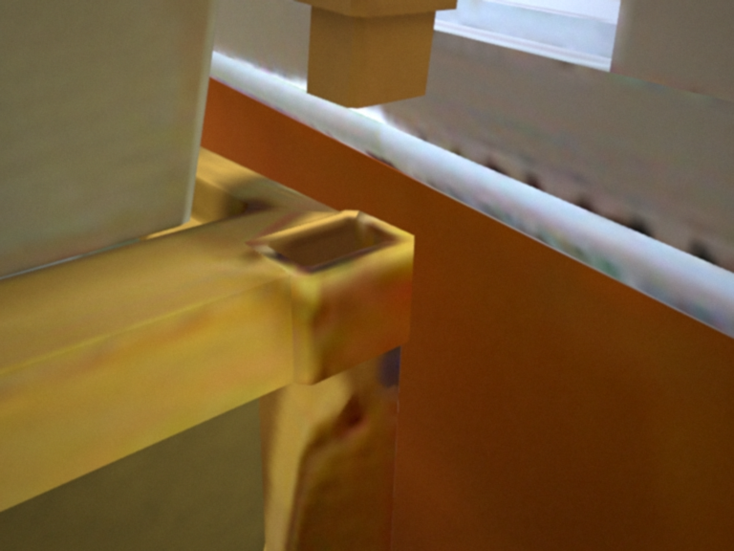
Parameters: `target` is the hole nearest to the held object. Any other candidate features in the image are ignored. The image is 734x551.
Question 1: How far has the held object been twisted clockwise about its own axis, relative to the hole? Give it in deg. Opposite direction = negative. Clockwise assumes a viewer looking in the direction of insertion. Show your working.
Across its leading end, its midline runs from (342, 84) to (393, 101)
Matched to the hole, that would run from (345, 84) to (390, 102)
So it's rolled about 6° counterclockwise
So: -6

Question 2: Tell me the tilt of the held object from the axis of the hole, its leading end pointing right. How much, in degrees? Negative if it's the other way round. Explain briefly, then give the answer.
Leading end at (367, 92)
10 mm back along its center line: (371, 48)
If it were straight, that would be at (368, 48)
The difference has a component of 3.3 px right
At about 4.49 px/mm, that's 3.3 / 4.49 = 0.7 mm
Its top leans asin(0.7 / 10) = 4° that way, so its leading end points left
So: -4

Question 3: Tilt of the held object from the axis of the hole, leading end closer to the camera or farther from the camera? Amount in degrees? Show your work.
Leading end at (367, 92)
10 mm back along its center line: (371, 48)
If it were straight, that would be at (368, 48)
The difference has a component of 0.2 px closer to the camera
At about 0.83 px/mm, that's 0.2 / 0.83 = 0.2 mm
Its top leans asin(0.2 / 10) = 1° that way, so its leading end points farther from the camera
So: Farther, 1 degree

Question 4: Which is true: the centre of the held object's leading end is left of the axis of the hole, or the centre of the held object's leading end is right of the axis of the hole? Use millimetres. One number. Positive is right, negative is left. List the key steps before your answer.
Leading end at (367, 92), hole at (329, 240)
Gap along the axis ≈ 33.9 mm
Pushed straight in, it lands at (364, 229)
Its miss has a component of 34.5 px right
Scale that way ≈ 4.1 px/mm
Offset = 34.5 / 4.1 = 8.4 mm
So: 8.4

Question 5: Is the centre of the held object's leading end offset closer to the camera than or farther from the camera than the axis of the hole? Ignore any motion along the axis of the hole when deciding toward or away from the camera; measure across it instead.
Farther
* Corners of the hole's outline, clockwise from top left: (262, 243), (350, 216), (396, 238), (305, 268)
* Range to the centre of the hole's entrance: 18.5 cm
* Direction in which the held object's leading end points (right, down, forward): [-0.09, 0.88, 0.47]
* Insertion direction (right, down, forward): [-0.02, 0.89, 0.45]
